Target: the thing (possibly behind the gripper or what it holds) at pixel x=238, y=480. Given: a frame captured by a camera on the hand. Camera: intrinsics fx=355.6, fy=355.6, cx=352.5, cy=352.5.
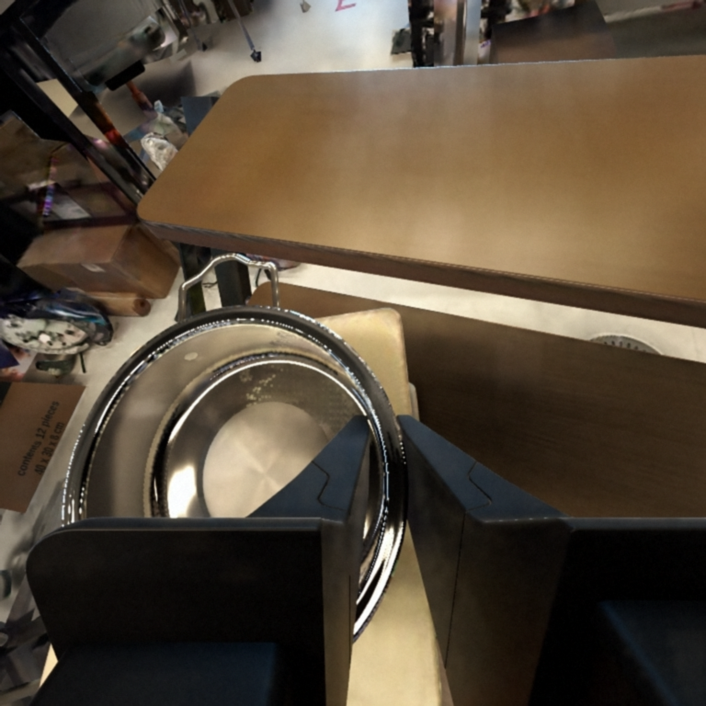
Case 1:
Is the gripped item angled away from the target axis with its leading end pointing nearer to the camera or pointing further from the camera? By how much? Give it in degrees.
3° further
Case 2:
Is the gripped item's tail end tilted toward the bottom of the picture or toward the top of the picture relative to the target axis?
down
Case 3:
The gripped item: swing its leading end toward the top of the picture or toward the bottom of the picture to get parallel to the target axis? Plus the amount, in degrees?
10° down
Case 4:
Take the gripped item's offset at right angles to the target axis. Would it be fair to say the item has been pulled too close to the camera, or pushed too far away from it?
pulled
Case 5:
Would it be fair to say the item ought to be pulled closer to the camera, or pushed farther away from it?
pushed
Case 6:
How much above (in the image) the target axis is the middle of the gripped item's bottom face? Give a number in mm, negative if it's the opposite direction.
+5.0
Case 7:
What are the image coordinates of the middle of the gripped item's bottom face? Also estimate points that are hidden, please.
[267, 472]
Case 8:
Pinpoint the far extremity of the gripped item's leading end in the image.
[165, 449]
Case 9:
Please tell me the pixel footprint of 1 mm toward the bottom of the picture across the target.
2.6
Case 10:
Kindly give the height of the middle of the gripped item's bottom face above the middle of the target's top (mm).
24.3
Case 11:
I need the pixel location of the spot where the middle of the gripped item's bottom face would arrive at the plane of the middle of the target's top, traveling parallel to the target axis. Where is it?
[293, 480]
